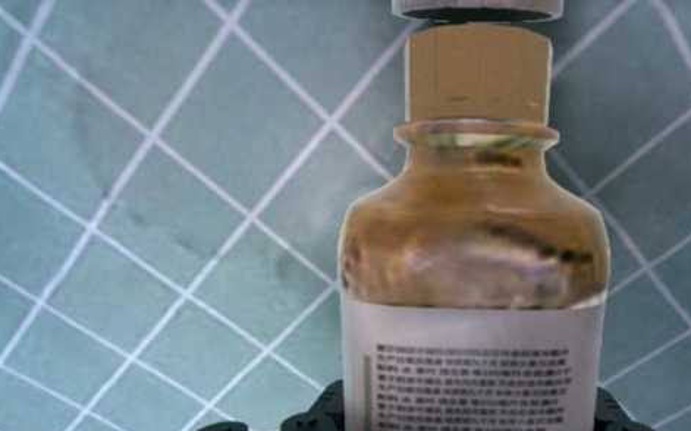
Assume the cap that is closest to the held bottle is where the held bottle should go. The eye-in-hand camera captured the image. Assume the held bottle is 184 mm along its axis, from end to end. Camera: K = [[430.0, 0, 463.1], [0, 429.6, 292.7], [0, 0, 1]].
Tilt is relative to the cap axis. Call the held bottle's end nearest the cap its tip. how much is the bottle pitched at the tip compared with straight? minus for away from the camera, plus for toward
-13°
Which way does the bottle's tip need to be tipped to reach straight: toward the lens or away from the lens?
Toward the lens, by 13°.
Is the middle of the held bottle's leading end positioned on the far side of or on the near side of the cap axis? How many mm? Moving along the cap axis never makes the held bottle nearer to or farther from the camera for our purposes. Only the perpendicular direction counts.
Hard to tell from this view: probably between 17.0 mm to the near side and 1.0 mm to the near side. I'd look again from closer, or from another side.
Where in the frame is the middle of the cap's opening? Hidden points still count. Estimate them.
[477, 16]
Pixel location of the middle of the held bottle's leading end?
[478, 47]
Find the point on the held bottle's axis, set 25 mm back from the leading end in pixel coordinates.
[475, 156]
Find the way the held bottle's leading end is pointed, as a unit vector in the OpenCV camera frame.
[0.02, -0.96, -0.27]
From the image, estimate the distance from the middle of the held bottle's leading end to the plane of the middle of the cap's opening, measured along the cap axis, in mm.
7.0
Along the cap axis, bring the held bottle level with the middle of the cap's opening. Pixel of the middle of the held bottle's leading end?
[479, 13]
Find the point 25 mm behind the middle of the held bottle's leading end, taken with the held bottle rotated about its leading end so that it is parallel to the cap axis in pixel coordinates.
[475, 154]
